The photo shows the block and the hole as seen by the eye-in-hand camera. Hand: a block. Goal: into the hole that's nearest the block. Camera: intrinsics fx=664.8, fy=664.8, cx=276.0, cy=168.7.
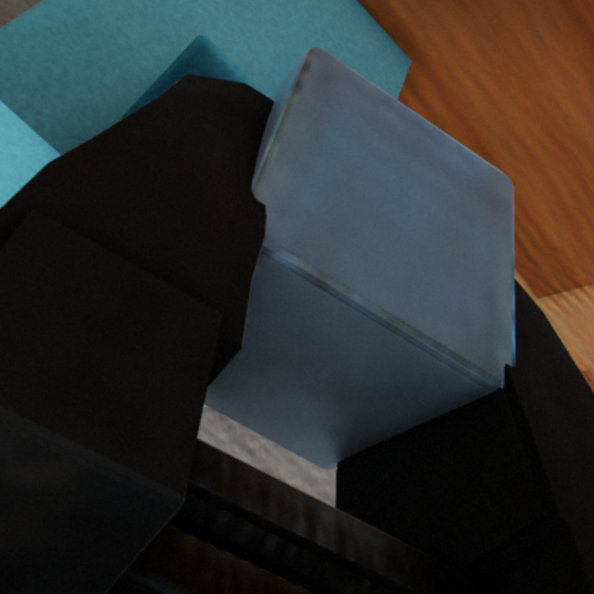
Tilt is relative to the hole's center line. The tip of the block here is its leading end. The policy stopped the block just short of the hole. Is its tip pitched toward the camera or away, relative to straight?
Its tip is pitched away from the camera.
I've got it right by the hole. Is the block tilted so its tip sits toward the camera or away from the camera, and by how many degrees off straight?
Tip away from the camera, 5°
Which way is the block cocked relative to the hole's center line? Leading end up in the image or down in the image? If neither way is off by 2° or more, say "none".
Down
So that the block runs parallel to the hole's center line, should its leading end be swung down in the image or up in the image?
Up
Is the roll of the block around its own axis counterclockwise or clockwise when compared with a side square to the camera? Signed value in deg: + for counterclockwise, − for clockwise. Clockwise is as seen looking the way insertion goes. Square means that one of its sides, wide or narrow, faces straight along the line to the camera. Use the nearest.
27
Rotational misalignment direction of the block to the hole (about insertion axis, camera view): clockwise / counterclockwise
counterclockwise
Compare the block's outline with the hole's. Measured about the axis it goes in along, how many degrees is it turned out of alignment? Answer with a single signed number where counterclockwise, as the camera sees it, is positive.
+6 degrees
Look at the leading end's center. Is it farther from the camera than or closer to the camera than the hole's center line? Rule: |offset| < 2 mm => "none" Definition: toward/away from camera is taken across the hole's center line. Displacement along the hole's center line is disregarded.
Closer
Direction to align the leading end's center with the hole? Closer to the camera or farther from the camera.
Farther
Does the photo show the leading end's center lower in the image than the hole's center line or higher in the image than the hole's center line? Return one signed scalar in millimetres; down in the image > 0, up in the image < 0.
22
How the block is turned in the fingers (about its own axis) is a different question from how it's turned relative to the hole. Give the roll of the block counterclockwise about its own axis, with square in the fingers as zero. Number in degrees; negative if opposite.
-1
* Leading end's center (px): x=261, y=315
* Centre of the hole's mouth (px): x=234, y=148
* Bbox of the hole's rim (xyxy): [105, 31, 329, 286]
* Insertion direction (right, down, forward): [-0.65, 0.44, 0.62]
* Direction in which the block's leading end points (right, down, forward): [-0.50, 0.54, 0.68]
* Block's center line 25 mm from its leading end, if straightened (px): x=410, y=243
